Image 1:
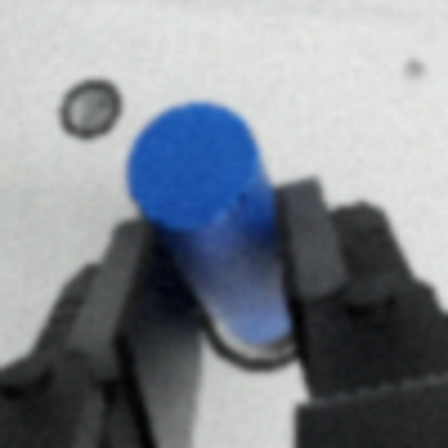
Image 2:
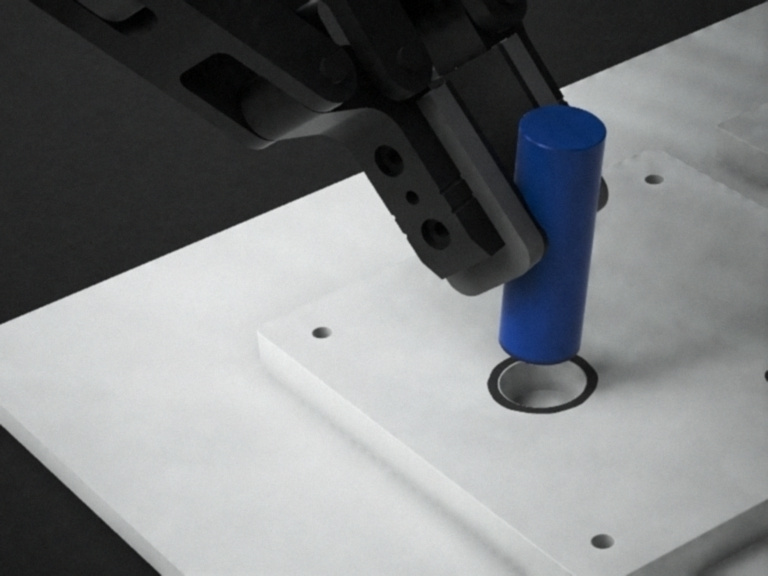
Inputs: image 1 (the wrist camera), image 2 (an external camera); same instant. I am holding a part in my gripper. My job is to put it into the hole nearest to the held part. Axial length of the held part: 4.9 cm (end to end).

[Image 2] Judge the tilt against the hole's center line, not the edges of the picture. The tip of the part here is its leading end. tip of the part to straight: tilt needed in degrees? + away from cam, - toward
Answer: -2°
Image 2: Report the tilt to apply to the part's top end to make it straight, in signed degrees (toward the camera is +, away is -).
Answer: -2°
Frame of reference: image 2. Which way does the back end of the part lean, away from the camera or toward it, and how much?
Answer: Toward the camera, 2 degrees.
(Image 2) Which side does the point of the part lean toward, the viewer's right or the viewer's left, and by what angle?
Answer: The viewer's left, 7°
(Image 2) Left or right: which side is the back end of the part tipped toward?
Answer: Right
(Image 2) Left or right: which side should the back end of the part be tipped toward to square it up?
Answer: Left
